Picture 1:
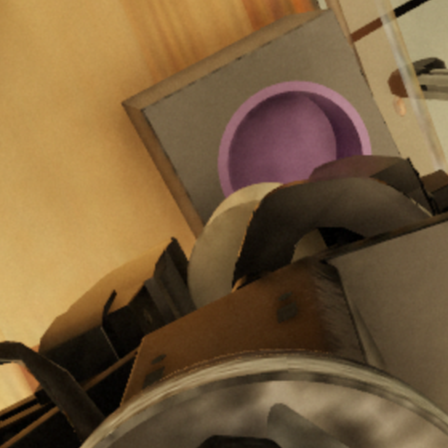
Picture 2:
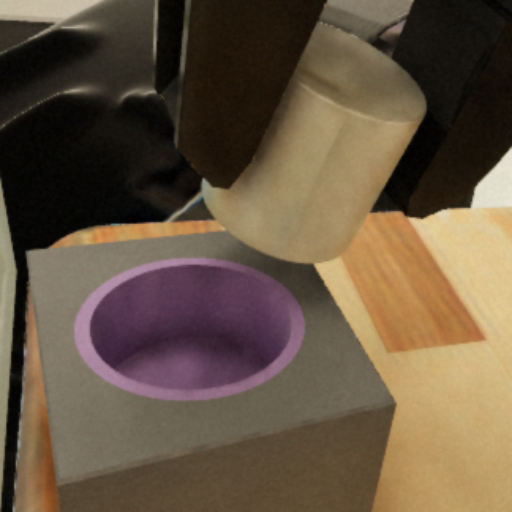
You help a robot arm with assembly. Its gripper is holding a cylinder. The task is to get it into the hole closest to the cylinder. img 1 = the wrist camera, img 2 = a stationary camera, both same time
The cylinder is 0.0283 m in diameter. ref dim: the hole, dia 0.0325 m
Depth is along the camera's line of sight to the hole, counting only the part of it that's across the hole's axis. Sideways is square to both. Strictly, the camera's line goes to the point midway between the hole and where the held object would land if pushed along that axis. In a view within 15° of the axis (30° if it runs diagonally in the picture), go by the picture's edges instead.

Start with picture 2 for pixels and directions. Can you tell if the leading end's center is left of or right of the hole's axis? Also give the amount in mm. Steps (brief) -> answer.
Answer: Leading end at (279, 209), hole at (194, 320)
Gap along the axis ≈ 14.4 mm
Pushed straight in, it lands at (274, 273)
Its miss has a component of 76.6 px right
Scale that way ≈ 5.74 px/mm
Offset = 76.6 / 5.74 = 13.3 mm
Final answer: right, 13.3 mm

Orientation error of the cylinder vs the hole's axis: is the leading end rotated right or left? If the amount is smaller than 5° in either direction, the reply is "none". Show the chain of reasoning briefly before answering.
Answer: Leading end at (279, 209)
30 mm back along its center line: (348, 68)
If it were straight, that would be at (293, 47)
The difference has a component of 54.8 px right
At about 6.43 px/mm, that's 54.8 / 6.43 = 8.5 mm
Its tail end leans asin(8.5 / 30) = 16° that way, so its leading end points left
Final answer: left

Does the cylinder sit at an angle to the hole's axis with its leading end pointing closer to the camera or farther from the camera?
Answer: farther

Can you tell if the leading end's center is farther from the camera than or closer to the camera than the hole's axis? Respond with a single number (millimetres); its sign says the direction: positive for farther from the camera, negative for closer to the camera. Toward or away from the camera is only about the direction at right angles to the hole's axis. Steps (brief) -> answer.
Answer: Picture 2: leading end at (279, 209), hole at (194, 320)
Picture 1: leading end at (270, 248), hole at (297, 161)
Let g be the gap along the axis, d the offset away from picture 2's camera, and s the offset to the right in picture 2
s ≈ 13.3 mm
In picture 2 it looks 19.8 mm out along the axis: 0.76 g + 0.65 d - 0.04 s = 19.8
In picture 1 it looks 19.3 mm across the axis (down is positive): 0.86 d + 0.51 s = 19.3
Solving: g = 14.3 mm, d = 14.6 mm
Final answer: 14.6
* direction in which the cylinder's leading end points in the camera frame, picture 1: [-0.03, -0.09, 1.00]
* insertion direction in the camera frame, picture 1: [-0.32, -0.12, 0.94]
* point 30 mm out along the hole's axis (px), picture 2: (196, 165)
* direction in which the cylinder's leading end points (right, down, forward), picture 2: [-0.47, 0.71, 0.52]
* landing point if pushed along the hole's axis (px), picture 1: (253, 236)
